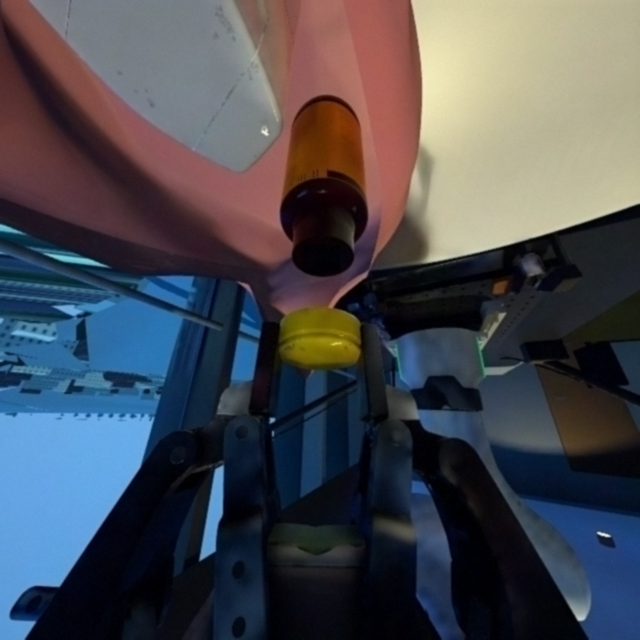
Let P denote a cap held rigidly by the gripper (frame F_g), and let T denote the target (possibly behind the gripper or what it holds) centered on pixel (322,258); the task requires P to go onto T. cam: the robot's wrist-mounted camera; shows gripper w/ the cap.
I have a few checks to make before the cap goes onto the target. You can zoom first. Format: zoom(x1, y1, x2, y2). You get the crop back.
zoom(210, 180, 440, 410)
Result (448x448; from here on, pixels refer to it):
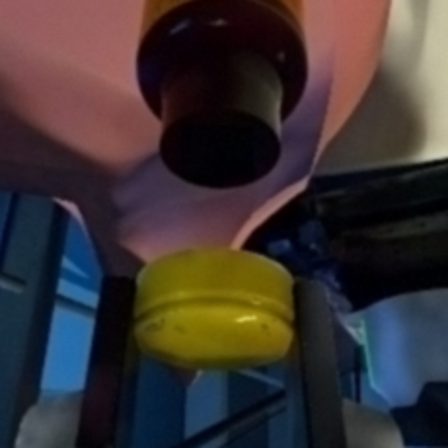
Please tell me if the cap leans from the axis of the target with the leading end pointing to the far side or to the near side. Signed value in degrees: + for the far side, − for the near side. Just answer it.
+7.2
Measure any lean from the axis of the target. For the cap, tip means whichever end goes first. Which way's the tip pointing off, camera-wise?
Away from the camera.
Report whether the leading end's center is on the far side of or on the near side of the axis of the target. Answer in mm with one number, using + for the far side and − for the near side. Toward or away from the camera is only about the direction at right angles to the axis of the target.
+12
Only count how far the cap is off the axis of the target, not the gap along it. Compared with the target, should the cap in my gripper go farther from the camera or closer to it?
It should go closer to the camera.
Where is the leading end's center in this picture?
(215, 291)
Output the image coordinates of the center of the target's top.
(219, 153)
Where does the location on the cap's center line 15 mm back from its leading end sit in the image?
(213, 347)
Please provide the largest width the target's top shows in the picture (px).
122 px
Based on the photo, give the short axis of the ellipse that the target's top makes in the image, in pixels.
81 px
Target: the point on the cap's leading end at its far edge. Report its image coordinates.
(214, 323)
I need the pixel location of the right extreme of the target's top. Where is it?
(280, 155)
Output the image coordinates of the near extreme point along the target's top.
(221, 107)
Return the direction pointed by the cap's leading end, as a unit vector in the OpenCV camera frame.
[0.03, -0.86, 0.51]
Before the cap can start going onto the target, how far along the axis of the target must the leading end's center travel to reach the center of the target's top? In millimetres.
34 mm
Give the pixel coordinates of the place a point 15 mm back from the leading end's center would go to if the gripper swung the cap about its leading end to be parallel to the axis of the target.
(213, 349)
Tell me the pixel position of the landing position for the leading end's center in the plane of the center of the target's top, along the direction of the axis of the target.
(218, 180)
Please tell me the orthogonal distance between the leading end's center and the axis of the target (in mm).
12 mm
